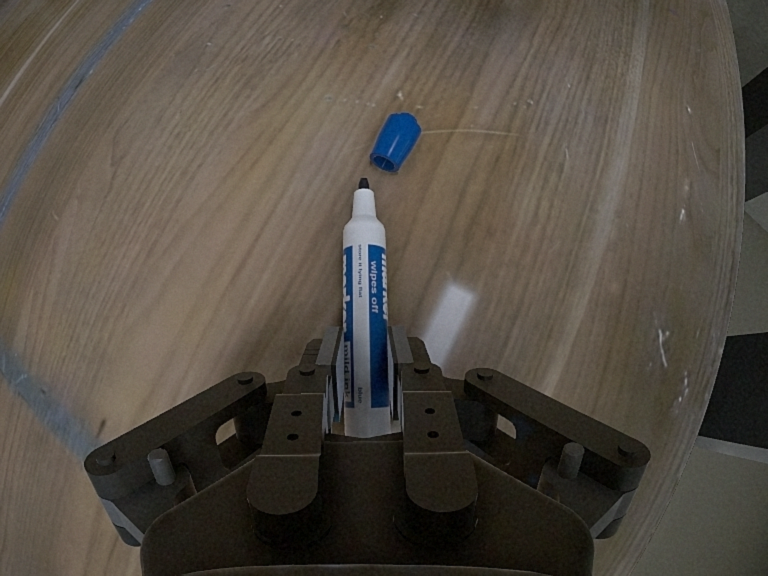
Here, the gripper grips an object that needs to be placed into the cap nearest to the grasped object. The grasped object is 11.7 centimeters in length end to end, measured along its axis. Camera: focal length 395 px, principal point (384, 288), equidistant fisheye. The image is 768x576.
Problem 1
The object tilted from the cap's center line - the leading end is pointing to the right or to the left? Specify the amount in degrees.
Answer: Left, 25°
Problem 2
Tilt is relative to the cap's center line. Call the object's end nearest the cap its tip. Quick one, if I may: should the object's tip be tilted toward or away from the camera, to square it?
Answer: Toward
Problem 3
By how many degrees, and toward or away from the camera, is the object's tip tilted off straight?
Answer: 10 degrees, away from the camera.
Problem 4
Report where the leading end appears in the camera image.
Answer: (362, 176)
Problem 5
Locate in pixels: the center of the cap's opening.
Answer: (383, 163)
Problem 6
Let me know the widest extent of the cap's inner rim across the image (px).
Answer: 23 px
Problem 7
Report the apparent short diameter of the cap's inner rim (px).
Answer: 10 px
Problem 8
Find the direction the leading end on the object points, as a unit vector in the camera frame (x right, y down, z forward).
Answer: [-0.02, -0.97, 0.22]
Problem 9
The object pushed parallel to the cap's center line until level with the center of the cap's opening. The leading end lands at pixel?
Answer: (372, 158)
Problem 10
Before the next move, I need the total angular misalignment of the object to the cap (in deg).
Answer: 26°
